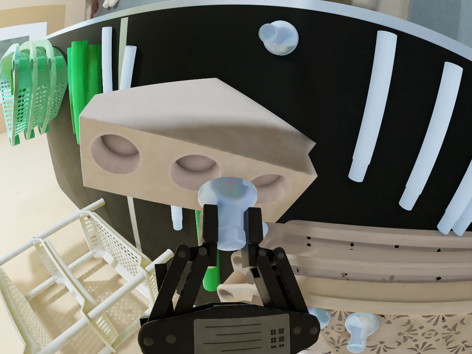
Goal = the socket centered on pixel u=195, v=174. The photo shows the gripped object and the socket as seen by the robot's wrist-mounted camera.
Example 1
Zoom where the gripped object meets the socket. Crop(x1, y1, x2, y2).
crop(120, 50, 310, 240)
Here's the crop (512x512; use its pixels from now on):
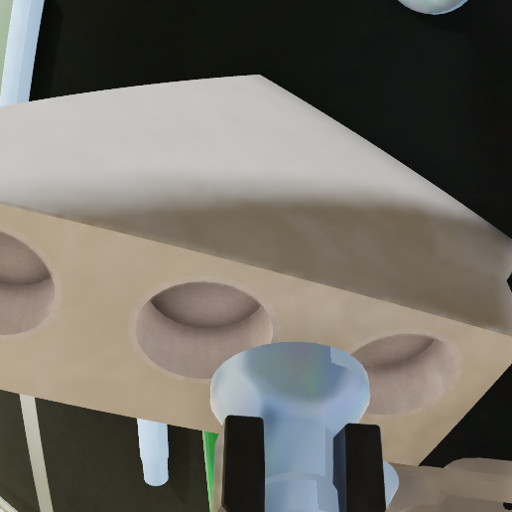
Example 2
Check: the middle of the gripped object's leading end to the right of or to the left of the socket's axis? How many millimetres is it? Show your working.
Leading end at (289, 388), socket at (203, 334)
Gap along the axis ≈ 25.9 mm
Pushed straight in, it lands at (283, 308)
Its miss has a component of 79.9 px to the right
Scale that way ≈ 3.92 px/mm
Offset = 79.9 / 3.92 = 20.4 mm
Answer: 20.4 mm right
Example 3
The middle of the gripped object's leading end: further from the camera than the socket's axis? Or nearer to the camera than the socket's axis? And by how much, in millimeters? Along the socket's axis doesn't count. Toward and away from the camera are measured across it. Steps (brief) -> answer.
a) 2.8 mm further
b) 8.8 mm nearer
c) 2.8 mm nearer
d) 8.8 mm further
Leading end at (289, 388), socket at (203, 334)
Gap along the axis ≈ 25.9 mm
Pushed straight in, it lands at (283, 308)
Its miss has a component of 24.7 px nearer to the camera
Scale that way ≈ 2.81 px/mm
Offset = 24.7 / 2.81 = 8.8 mm
Answer: b
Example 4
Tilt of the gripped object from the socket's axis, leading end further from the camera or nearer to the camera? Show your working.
Leading end at (289, 388)
20 mm back along its center line: (293, 470)
If it were straight, that would be at (296, 464)
The difference has a component of 6.8 px further from the camera
At about 2.61 px/mm, that's 6.8 / 2.61 = 2.6 mm
Its rear end leans asin(2.6 / 20) = 7° that way, so its leading end points nearer to the camera
Answer: nearer
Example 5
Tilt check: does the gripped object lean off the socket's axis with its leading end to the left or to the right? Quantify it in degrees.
1 deg right
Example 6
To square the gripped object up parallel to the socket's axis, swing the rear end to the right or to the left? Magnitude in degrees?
1 deg right
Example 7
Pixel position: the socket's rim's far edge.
(207, 378)
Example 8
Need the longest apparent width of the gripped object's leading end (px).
158
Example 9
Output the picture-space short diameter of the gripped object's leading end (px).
84
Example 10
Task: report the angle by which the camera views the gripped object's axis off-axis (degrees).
58
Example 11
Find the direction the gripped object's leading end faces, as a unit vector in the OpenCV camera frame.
[-0.06, -0.81, 0.59]
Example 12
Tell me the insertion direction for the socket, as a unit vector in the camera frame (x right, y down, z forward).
[-0.09, -0.72, 0.68]
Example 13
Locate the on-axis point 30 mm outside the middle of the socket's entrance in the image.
(200, 428)
